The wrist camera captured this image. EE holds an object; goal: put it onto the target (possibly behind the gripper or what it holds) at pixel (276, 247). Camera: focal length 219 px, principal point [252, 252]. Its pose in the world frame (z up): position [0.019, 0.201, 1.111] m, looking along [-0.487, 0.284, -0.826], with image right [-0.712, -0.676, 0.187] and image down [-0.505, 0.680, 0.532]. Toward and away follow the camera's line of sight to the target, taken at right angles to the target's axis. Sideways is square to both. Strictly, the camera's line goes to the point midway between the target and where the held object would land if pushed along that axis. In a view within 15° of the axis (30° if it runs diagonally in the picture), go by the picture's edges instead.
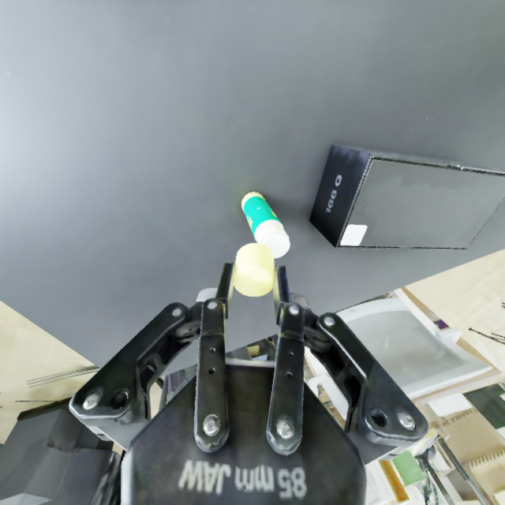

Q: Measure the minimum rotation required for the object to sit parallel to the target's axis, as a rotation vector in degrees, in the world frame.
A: [12, -7, 0]

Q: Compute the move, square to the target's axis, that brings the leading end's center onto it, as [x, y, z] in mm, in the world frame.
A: [-14.0, -16.4, 0.0]

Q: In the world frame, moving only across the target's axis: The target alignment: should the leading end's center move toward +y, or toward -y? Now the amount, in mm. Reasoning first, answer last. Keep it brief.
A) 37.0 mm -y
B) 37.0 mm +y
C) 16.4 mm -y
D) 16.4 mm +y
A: Move to the right ≈ 20.7 mm, along [-0.41, -0.91, 0.00]
Move away from the viewer ≈ 5.9 mm, along [-0.91, 0.41, 0.00]
y: 20.7 × -0.91 + 5.9 × 0.41 = -16.4 mm
Answer: C

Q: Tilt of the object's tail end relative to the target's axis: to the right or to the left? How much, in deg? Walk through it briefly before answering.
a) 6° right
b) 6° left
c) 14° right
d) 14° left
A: Leading end at [255, 258]
20 mm back along its center line: [254, 274]
If it were straight, that would be at [260, 273]
The difference has a component of 6.3 px to the left
At about 1.33 px/mm, that's 6.3 / 1.33 = 4.7 mm
Its tail end leans asin(4.7 / 20) = 14° that way, so its leading end points to the right
Answer: d

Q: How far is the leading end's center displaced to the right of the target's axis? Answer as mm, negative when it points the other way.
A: -20.7

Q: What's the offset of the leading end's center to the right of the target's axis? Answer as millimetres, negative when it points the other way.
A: -20.7

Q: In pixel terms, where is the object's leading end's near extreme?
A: [248, 243]

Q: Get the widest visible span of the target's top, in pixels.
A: 29

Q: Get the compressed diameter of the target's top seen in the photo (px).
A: 23

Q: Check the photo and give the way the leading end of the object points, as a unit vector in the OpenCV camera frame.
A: [0.04, -0.60, 0.80]

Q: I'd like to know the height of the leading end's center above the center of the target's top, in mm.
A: 10.5

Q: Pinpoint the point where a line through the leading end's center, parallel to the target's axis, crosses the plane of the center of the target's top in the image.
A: [252, 251]
